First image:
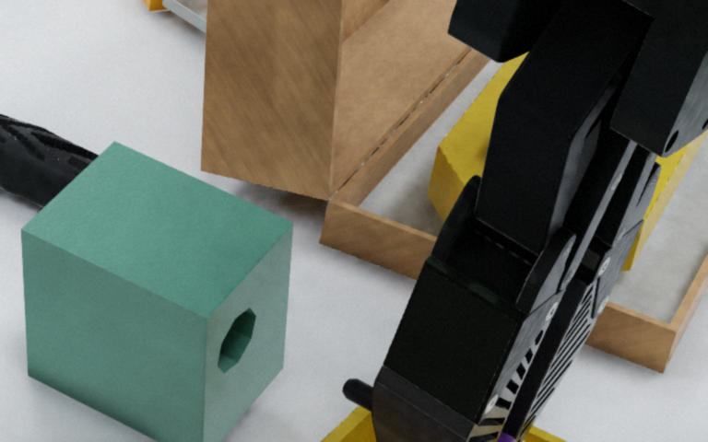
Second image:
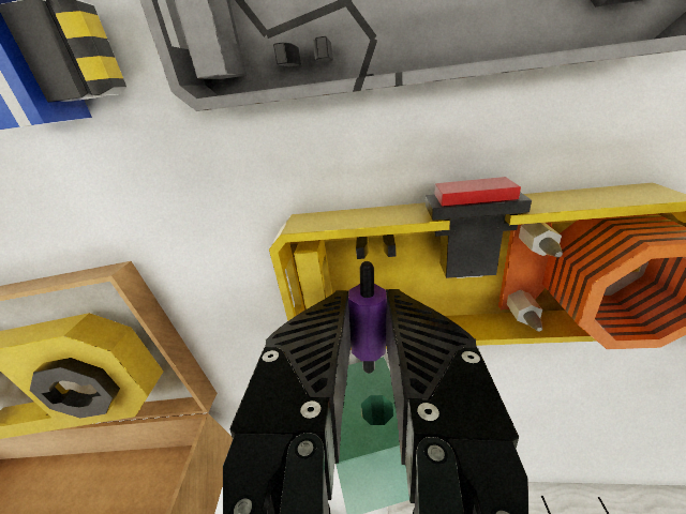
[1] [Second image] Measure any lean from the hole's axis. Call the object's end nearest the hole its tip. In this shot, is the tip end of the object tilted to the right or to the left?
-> It's tilted to the left.
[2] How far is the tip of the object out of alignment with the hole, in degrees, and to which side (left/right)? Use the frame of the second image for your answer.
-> 3 degrees, left
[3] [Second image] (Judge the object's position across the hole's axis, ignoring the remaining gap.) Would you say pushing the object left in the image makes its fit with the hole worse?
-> Yes
